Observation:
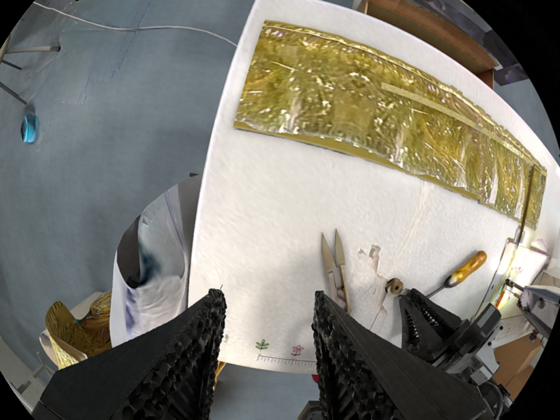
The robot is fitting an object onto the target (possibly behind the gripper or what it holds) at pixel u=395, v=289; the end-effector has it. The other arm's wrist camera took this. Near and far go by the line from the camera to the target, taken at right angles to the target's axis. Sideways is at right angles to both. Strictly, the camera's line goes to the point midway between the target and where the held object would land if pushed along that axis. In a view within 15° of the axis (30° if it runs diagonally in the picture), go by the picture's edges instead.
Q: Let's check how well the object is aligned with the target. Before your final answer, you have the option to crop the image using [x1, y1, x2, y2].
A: [370, 250, 470, 350]
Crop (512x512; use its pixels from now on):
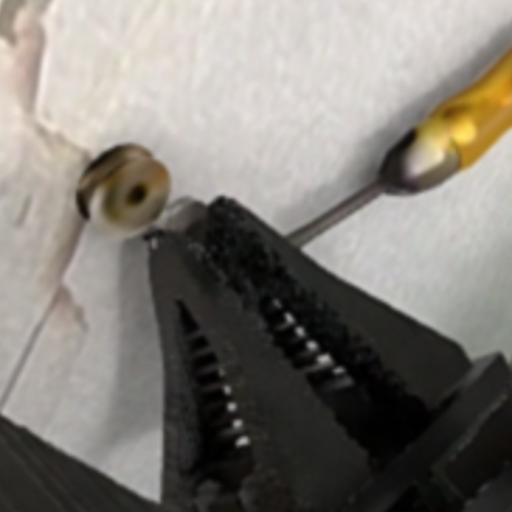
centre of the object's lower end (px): (176, 226)
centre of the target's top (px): (131, 200)
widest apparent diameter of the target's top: 96 px
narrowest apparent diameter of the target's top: 65 px
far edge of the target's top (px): (153, 223)
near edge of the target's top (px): (107, 175)
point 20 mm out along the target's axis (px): (169, 240)
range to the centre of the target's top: 30.0 cm
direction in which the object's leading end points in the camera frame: [-0.24, -0.08, 0.97]
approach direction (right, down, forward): [-0.02, -0.18, 0.98]
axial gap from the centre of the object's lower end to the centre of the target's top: 5.5 mm
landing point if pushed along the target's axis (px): (165, 216)

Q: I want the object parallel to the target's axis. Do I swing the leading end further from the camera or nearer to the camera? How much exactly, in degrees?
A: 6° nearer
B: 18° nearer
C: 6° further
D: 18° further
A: C

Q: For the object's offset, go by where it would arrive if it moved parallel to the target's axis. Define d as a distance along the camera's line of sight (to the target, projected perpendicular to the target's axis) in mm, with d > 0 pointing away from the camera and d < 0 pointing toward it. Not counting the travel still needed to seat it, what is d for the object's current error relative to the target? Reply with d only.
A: 13.3

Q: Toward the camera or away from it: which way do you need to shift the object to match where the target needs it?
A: Toward

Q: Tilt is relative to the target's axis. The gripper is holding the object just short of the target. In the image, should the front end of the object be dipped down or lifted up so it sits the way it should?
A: up

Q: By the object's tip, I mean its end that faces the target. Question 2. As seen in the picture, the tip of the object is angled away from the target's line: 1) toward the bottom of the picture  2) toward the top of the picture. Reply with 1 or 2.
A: 1
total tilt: 14°
